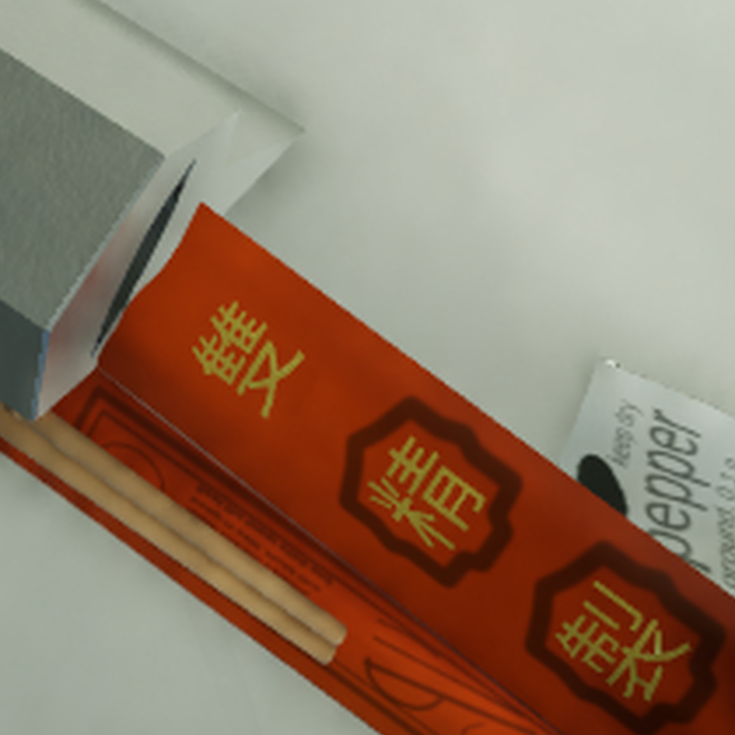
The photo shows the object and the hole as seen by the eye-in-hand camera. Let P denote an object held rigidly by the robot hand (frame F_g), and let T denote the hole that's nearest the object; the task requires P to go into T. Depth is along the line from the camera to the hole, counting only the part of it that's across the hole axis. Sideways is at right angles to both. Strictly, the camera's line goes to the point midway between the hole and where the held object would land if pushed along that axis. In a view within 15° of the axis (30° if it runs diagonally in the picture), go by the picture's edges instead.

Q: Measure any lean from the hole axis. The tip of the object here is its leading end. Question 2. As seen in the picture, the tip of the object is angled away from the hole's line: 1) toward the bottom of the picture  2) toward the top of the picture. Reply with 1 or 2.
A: 2
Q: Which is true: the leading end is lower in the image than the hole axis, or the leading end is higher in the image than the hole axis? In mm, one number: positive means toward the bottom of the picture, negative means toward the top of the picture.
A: 2.2
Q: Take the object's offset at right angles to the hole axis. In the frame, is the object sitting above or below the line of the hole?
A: Below
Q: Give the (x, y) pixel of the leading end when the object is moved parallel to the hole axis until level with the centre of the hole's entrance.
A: [124, 270]
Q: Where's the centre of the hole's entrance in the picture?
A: [141, 260]
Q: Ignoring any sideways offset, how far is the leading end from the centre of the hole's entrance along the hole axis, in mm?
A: 2.9 mm
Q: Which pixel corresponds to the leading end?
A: [143, 282]
